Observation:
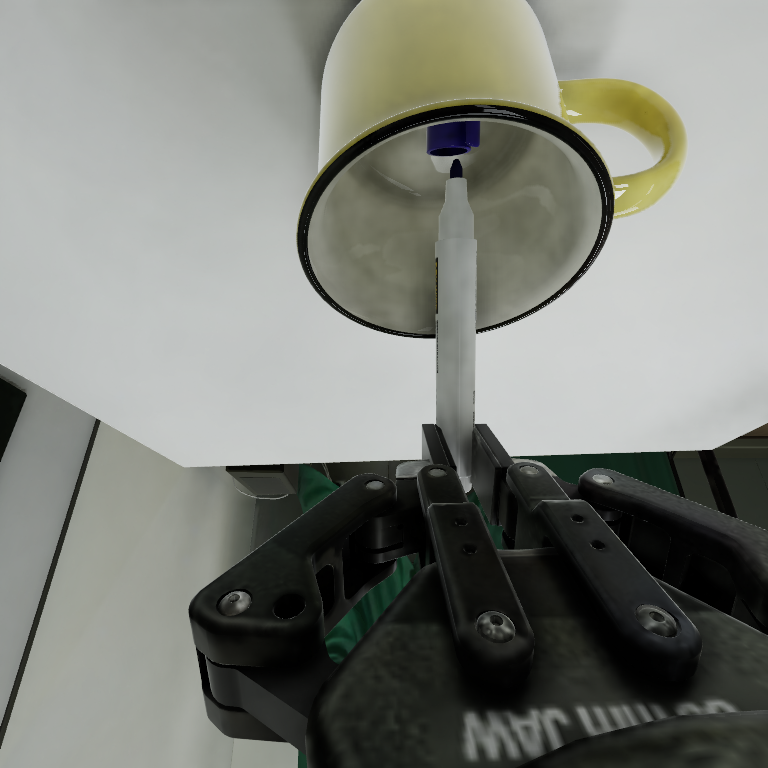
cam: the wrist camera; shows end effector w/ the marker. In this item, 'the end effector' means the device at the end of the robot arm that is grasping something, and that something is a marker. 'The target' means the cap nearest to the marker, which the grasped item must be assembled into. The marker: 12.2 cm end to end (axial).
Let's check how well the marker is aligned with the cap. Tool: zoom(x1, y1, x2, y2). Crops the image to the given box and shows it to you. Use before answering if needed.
zoom(360, 120, 490, 250)
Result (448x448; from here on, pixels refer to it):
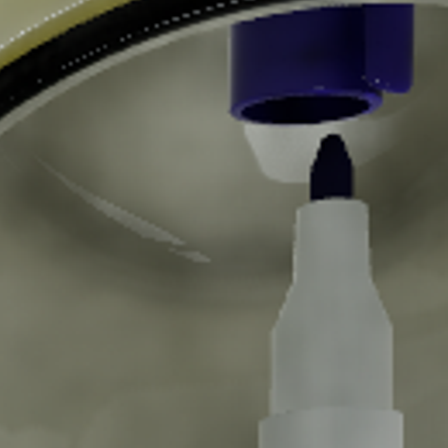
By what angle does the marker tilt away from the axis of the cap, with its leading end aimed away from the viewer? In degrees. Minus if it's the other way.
9
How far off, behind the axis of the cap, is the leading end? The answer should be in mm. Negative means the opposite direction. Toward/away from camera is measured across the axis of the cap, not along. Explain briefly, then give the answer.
Leading end at [332, 133], cap at [305, 110]
Gap along the axis ≈ 2.4 mm
Pushed straight in, it lands at [332, 107]
Its miss has a component of 0.7 px toward the viewer
Scale that way ≈ 2.19 px/mm
Offset = 0.7 / 2.19 = 0.3 mm
Answer: -0.3
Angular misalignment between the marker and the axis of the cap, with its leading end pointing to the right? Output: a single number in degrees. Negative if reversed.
-1
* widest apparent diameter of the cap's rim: 130 px
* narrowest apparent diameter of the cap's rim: 29 px
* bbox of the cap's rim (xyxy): [240, 94, 370, 124]
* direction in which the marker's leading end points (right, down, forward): [-0.02, -0.99, -0.13]
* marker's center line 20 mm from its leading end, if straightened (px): [327, 341]
